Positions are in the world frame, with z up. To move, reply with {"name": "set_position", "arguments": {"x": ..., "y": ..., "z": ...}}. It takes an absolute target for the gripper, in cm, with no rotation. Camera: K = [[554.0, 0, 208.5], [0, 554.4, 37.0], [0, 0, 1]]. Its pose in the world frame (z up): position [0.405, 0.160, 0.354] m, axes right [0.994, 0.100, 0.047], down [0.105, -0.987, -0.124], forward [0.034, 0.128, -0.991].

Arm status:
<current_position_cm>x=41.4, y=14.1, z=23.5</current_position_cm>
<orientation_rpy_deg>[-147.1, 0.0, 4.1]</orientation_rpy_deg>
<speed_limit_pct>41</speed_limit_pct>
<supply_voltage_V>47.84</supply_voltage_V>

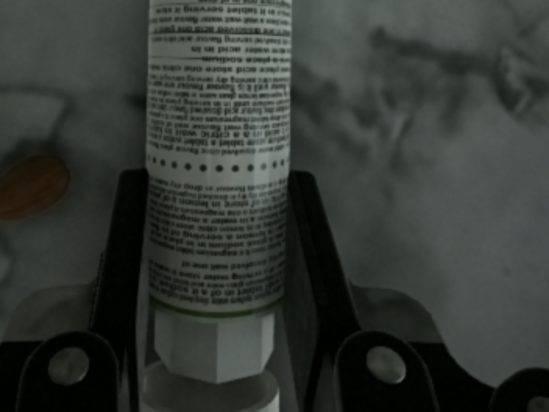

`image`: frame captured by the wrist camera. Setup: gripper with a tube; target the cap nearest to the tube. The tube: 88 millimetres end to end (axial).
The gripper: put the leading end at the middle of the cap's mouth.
{"name": "set_position", "arguments": {"x": 41.3, "y": 13.5, "z": 23.5}}
